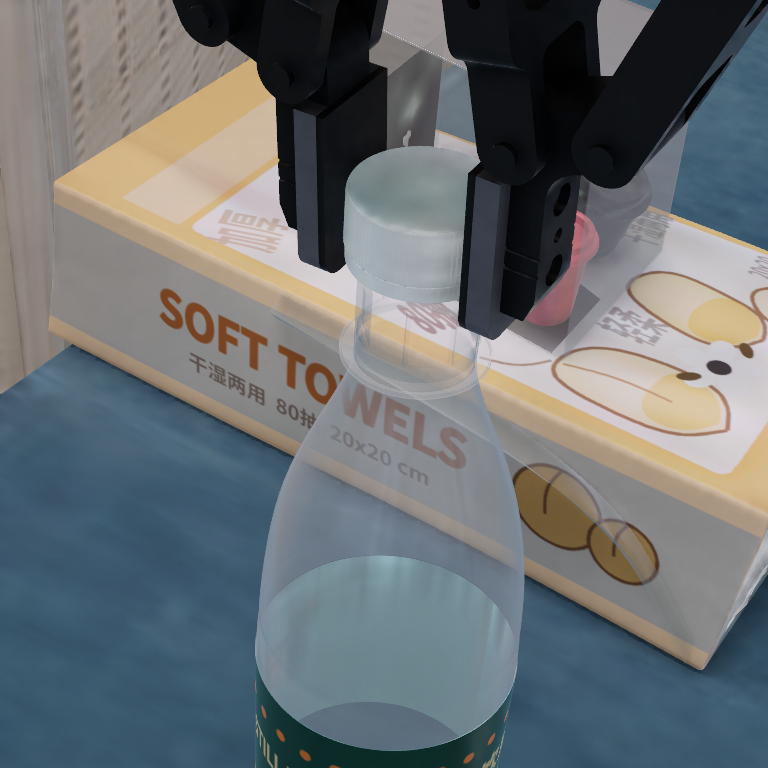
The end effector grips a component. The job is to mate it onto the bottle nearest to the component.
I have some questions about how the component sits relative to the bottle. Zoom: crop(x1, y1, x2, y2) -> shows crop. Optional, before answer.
crop(290, 170, 550, 430)
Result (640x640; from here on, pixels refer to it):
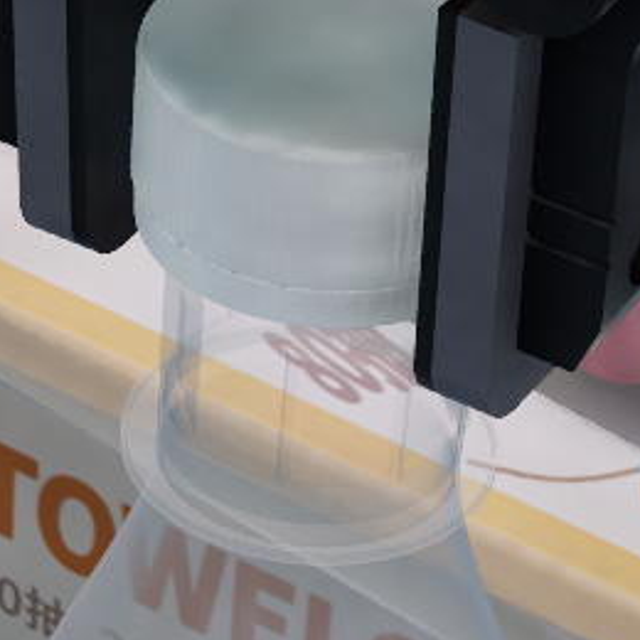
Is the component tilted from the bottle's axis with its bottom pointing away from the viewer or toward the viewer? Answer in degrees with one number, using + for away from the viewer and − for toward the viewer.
1
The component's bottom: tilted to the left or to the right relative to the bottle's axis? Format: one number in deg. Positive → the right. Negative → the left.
1
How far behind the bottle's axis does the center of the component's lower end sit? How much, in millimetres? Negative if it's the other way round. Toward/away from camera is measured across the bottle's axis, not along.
2.4
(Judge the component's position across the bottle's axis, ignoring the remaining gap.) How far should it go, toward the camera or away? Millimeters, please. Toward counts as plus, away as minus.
+2.4 mm
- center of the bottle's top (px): (325, 263)
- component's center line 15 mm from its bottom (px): (336, 58)
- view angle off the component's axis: 55°
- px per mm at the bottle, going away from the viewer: 7.2
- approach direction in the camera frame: [-0.06, 0.78, 0.62]
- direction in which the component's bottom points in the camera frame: [-0.05, 0.77, 0.63]
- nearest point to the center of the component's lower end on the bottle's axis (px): (328, 233)
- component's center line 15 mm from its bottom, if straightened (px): (339, 56)
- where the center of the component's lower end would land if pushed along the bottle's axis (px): (322, 246)
